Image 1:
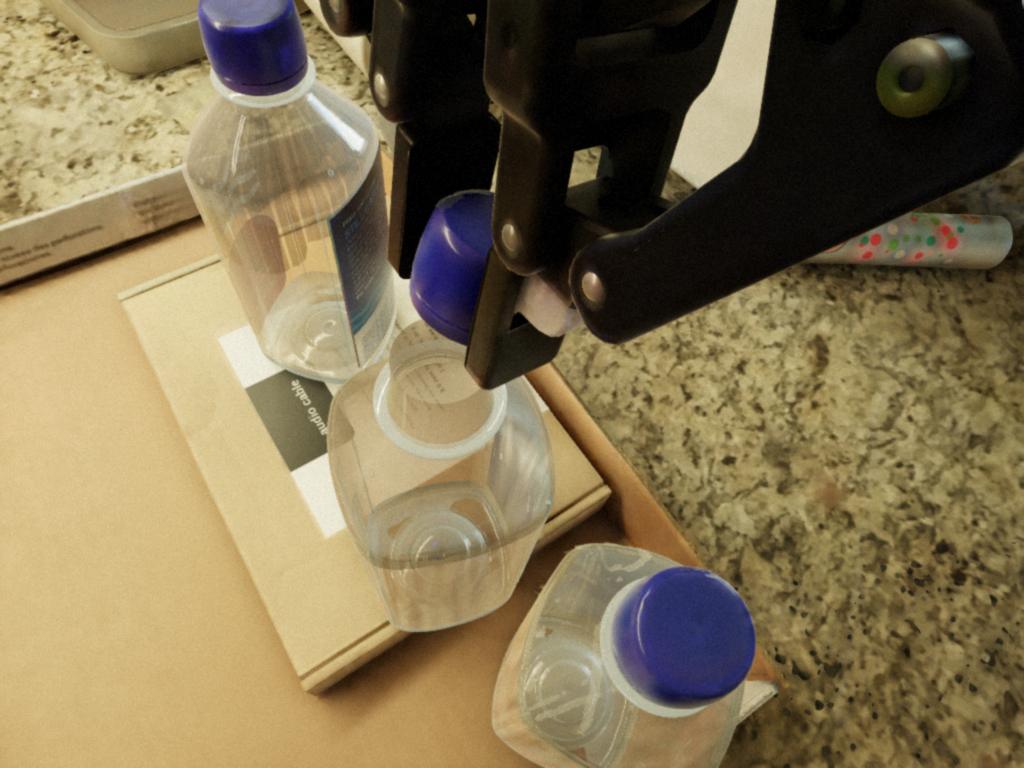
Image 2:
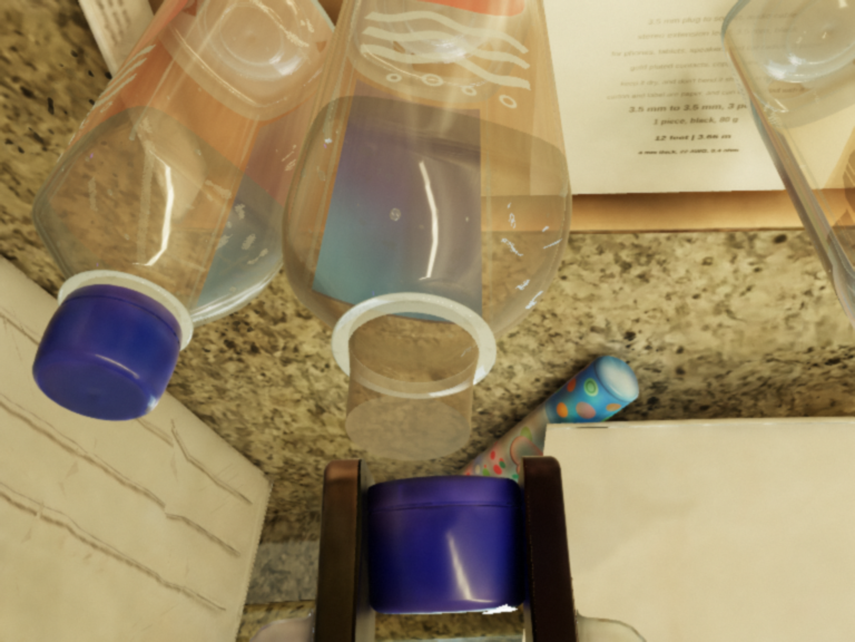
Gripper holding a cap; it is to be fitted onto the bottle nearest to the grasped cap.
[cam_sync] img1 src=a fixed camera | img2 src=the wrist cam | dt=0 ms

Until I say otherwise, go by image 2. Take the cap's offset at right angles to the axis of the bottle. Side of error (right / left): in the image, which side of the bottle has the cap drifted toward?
Right
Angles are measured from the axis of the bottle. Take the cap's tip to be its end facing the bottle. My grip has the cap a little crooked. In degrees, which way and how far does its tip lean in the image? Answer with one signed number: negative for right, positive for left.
5°
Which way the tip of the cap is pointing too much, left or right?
It points too much to the left.
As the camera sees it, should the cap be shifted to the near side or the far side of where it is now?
the near side
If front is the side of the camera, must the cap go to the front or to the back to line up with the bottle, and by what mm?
To the front, 11 mm.
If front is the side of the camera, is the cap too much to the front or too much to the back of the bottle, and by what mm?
Too much to the back, 11 mm.
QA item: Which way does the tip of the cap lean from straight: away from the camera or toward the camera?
The tip leans 19° toward the camera.
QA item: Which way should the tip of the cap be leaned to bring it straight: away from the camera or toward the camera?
The tip should be leaned 19° away from the camera.
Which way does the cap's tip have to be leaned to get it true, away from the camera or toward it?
Away
